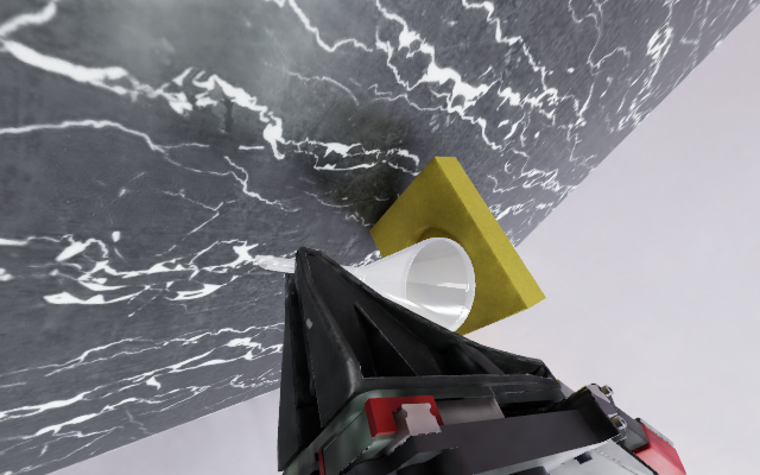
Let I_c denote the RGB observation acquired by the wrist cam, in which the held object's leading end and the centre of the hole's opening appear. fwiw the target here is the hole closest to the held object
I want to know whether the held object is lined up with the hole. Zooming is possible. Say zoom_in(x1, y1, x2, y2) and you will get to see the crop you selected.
zoom_in(180, 95, 560, 475)
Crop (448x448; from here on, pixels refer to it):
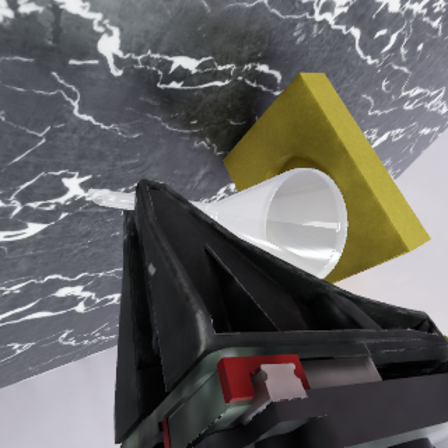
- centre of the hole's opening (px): (299, 208)
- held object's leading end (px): (301, 224)
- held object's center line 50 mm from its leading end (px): (221, 214)
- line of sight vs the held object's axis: 46°
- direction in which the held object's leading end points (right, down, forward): [0.82, 0.18, 0.54]
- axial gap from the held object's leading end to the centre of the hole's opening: 11 mm
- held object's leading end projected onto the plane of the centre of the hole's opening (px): (314, 219)
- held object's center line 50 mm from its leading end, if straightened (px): (226, 252)
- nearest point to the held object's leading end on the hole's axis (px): (285, 212)
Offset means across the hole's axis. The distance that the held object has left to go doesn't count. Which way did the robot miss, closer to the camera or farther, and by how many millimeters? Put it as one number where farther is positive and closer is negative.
-8 mm
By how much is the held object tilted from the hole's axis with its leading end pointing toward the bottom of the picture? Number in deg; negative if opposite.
19
